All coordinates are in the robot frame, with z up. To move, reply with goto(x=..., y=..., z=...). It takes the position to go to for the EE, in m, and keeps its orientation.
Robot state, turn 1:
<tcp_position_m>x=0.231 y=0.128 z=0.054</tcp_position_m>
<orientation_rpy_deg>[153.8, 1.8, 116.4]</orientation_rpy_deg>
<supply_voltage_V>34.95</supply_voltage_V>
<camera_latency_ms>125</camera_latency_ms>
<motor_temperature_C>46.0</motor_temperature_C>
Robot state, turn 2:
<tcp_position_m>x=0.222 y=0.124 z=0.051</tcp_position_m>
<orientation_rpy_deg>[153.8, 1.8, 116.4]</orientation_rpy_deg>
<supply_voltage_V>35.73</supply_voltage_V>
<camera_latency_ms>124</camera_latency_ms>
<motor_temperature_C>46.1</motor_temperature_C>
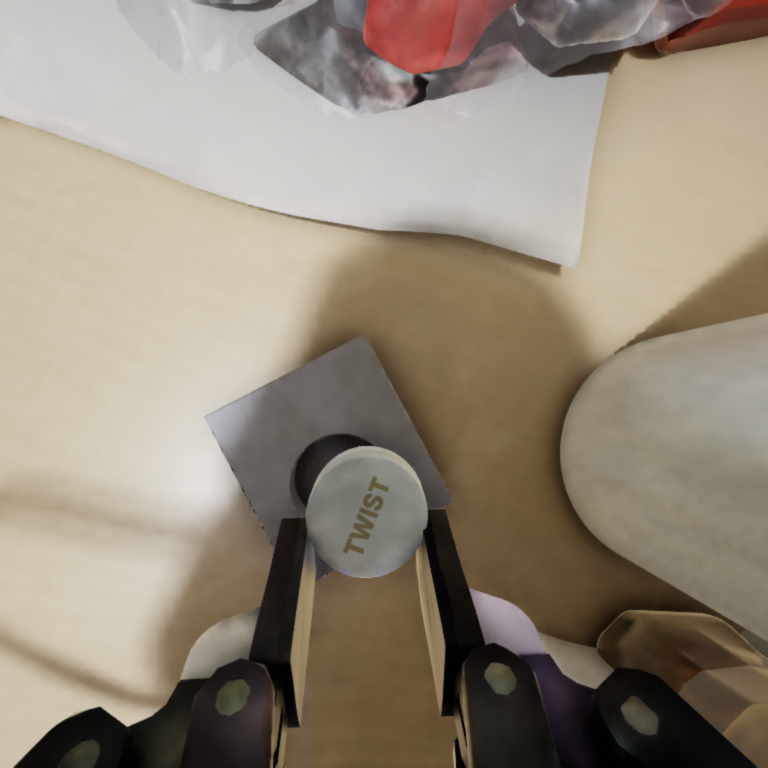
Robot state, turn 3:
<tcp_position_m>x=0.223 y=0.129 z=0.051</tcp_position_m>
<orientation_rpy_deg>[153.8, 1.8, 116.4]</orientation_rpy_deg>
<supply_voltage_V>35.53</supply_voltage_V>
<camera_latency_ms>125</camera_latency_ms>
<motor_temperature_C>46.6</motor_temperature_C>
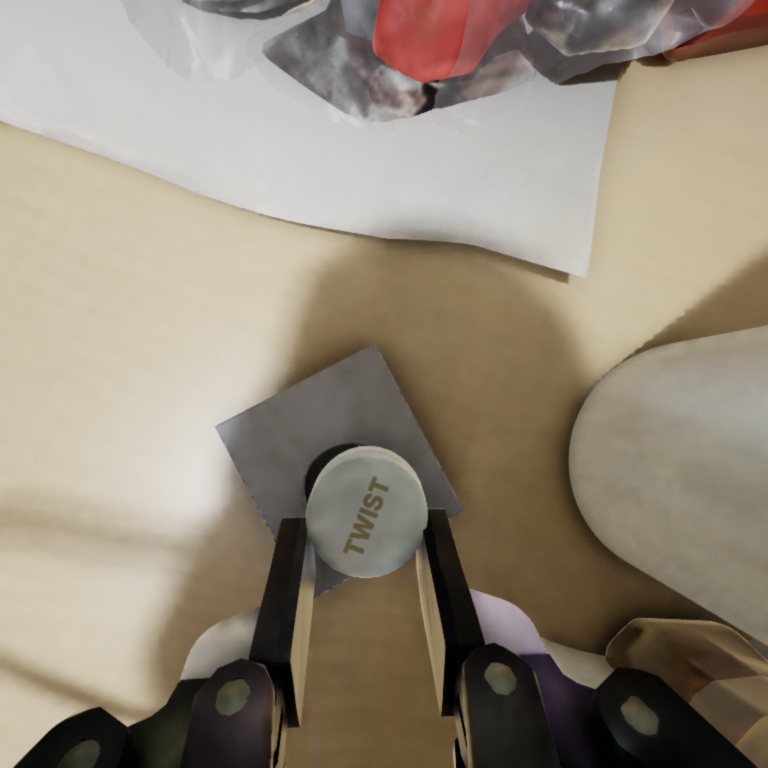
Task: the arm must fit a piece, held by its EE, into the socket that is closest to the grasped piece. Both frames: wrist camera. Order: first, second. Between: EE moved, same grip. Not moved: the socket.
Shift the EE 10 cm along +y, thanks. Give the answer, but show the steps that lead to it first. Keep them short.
Now at x=0.223 y=0.129 z=0.051
Move by x=0.000 y=0.100 z=0.000
x: 0.223 + 0.000 = 0.223
y: 0.129 + 0.100 = 0.229
z: 0.051 + 0.000 = 0.051
Answer: goto(x=0.223, y=0.229, z=0.051)

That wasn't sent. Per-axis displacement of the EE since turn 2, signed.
x=0.001 y=0.005 z=0.000
